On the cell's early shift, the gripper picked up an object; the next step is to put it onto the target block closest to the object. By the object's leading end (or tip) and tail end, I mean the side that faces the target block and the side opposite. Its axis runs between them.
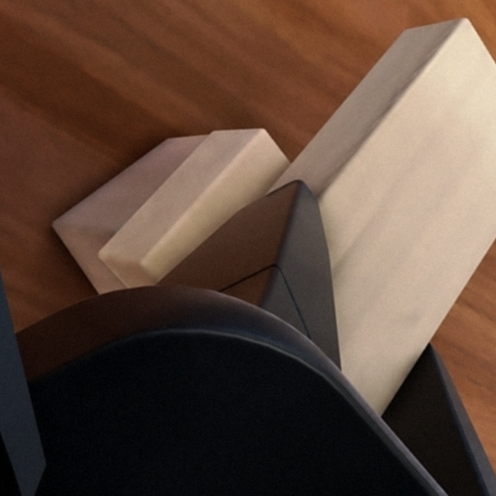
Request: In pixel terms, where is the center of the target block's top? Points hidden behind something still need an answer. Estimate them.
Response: x=262, y=260
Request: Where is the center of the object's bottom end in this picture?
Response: x=296, y=290
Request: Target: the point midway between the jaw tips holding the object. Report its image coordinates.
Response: x=330, y=277
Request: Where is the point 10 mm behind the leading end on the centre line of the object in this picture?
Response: x=338, y=298
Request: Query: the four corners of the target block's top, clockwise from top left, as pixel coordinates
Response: x=266, y=123, x=367, y=257, x=258, y=400, x=135, y=263
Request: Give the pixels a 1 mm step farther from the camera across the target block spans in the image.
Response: 5.5
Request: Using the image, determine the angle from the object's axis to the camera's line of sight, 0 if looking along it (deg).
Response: 37 degrees
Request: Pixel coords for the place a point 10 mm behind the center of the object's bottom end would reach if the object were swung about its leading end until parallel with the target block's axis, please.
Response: x=338, y=299
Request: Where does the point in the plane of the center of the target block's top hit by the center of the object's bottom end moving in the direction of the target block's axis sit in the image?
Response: x=281, y=286
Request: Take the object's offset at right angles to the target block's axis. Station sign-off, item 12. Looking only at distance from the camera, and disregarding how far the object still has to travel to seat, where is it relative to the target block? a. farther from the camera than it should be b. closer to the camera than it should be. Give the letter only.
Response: a
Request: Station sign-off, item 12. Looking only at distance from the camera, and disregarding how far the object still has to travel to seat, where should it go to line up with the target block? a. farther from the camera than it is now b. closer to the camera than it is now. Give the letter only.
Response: b
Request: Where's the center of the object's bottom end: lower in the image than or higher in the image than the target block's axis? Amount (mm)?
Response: lower, 3.3 mm
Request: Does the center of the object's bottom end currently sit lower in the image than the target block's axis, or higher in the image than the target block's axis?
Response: lower
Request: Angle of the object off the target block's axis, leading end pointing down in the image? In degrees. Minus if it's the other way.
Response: 0
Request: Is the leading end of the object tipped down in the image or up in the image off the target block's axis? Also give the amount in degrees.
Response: 0 degrees
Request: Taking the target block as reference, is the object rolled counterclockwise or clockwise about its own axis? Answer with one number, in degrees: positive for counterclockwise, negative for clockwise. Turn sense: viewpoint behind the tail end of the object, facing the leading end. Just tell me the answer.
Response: +1
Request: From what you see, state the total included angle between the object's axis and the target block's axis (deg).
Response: 0 degrees
